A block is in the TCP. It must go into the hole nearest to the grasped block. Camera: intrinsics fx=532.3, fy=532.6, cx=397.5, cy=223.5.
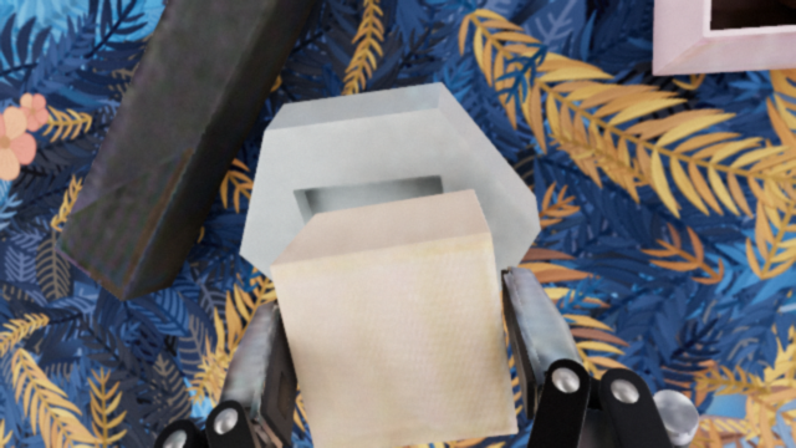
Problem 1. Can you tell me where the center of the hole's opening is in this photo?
(380, 243)

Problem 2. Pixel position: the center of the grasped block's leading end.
(406, 277)

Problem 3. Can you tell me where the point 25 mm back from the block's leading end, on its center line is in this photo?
(403, 304)

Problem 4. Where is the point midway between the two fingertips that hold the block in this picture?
(395, 287)

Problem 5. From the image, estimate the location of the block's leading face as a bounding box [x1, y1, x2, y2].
[314, 188, 495, 358]

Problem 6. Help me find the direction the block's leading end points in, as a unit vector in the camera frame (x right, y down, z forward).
[0.06, -0.26, 0.96]

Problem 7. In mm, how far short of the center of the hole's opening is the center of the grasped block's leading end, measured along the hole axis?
26 mm

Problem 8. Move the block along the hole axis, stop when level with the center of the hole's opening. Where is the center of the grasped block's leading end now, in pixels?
(413, 236)

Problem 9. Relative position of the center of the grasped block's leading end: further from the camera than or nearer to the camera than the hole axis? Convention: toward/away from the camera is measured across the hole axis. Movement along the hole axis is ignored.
Nearer

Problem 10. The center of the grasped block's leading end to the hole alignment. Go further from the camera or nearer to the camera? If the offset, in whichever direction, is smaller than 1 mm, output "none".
Further

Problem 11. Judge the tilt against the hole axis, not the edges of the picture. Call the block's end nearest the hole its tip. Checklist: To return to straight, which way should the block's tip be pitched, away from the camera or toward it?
The tip should be pitched 22° toward the camera.

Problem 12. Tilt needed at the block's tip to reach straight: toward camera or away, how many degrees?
Toward, 22°

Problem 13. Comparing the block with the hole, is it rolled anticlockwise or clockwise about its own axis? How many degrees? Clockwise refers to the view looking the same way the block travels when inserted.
Anticlockwise, 1°

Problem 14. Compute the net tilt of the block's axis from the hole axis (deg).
22°
